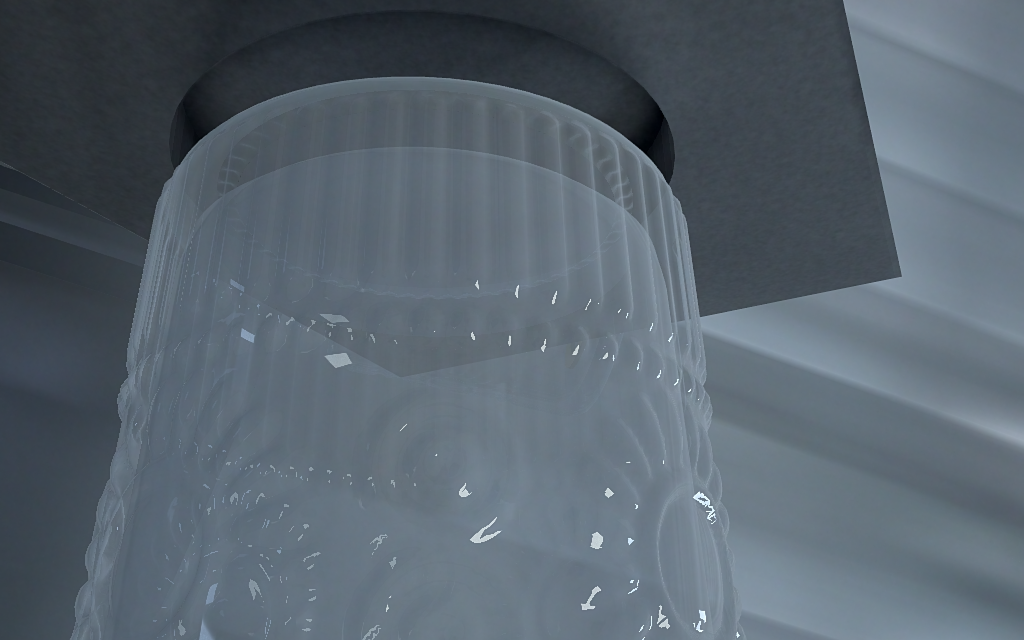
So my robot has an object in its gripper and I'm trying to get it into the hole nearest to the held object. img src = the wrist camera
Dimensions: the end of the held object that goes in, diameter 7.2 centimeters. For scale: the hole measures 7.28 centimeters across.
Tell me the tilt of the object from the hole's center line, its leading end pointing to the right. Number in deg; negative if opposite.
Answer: 1

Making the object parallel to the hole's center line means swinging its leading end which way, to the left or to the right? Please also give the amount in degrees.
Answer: left, 1°

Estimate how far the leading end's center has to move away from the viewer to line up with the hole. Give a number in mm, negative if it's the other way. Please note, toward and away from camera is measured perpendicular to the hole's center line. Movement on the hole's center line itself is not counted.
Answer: 3.2

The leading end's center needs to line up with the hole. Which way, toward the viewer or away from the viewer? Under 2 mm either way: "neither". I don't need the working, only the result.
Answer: away

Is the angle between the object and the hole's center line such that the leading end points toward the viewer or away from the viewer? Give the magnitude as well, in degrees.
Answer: toward, 1°

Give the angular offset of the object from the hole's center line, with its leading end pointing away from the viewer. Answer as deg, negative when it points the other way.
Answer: -1
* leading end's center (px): (429, 215)
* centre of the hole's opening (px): (428, 183)
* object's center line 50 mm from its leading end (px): (419, 575)
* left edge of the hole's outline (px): (176, 176)
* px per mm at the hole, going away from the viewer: 3.6
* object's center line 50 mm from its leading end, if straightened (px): (425, 575)
